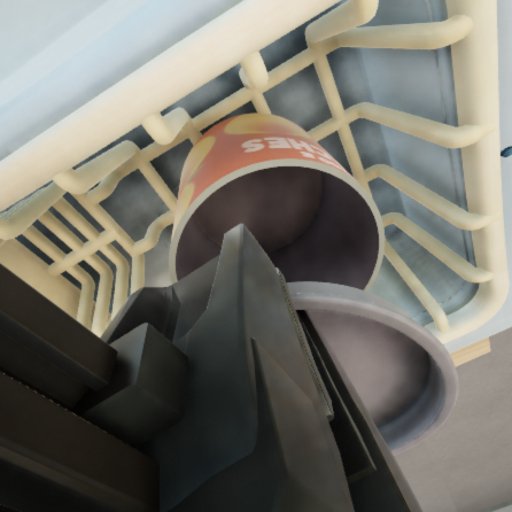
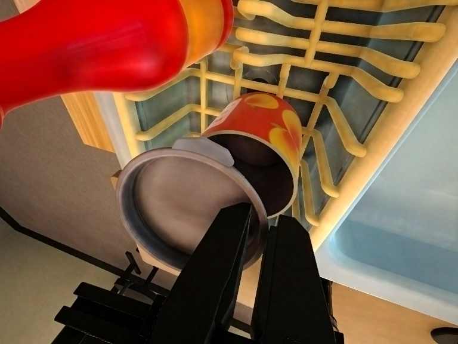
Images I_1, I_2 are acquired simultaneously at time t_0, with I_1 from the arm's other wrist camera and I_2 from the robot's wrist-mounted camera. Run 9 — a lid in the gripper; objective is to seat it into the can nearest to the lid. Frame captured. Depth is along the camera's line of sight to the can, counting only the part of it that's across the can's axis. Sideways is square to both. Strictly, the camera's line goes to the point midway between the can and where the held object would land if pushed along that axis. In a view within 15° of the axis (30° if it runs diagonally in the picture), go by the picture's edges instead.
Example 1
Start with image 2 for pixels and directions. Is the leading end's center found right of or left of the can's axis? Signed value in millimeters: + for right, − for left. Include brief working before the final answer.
Leading end at [194, 210], can at [237, 182]
Gap along the axis ≈ 29.5 mm
Pushed straight in, it lands at [218, 170]
Its miss has a component of 21.7 px left
Scale that way ≈ 1.82 px/mm
Offset = 21.7 / 1.82 = 11.9 mm
Answer: -11.9

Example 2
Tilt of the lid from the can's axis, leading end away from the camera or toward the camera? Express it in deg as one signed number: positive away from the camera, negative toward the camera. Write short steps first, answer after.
Leading end at [194, 210]
10 mm back along its center line: [185, 226]
If it were straight, that would be at [183, 229]
The difference has a component of 2.9 px toward the camera
At about 1.2 px/mm, that's 2.9 / 1.2 = 2.4 mm
Its rear end leans asin(2.4 / 10) = 14° that way, so its leading end points away from the camera
Answer: 14

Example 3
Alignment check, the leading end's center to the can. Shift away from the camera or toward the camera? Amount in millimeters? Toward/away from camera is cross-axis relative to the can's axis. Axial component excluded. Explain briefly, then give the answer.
Image 2: leading end at [194, 210], can at [237, 182]
Image 1: leading end at [306, 373], can at [280, 267]
Let g be the gap along the axis, d the offset away from image 2's camera, and s the offset to the right in image 2
s ≈ -12.0 mm
In image 2 it looks 19.5 mm out along the axis: 0.71 g + 0.7 d + 0.05 s = 19.5
In image 1 it looks -2.2 mm across the axis (right is positive): 1.0 d + 0.08 s = -2.2
Solving: g = 29.5 mm, d = -1.2 mm
Answer: 1.2 mm away
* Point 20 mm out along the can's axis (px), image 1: [295, 312]
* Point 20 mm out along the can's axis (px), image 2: [225, 208]
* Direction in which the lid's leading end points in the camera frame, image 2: [0.22, -0.45, 0.87]
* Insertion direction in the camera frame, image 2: [0.32, -0.61, 0.72]
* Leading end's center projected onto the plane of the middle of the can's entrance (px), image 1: [283, 298]
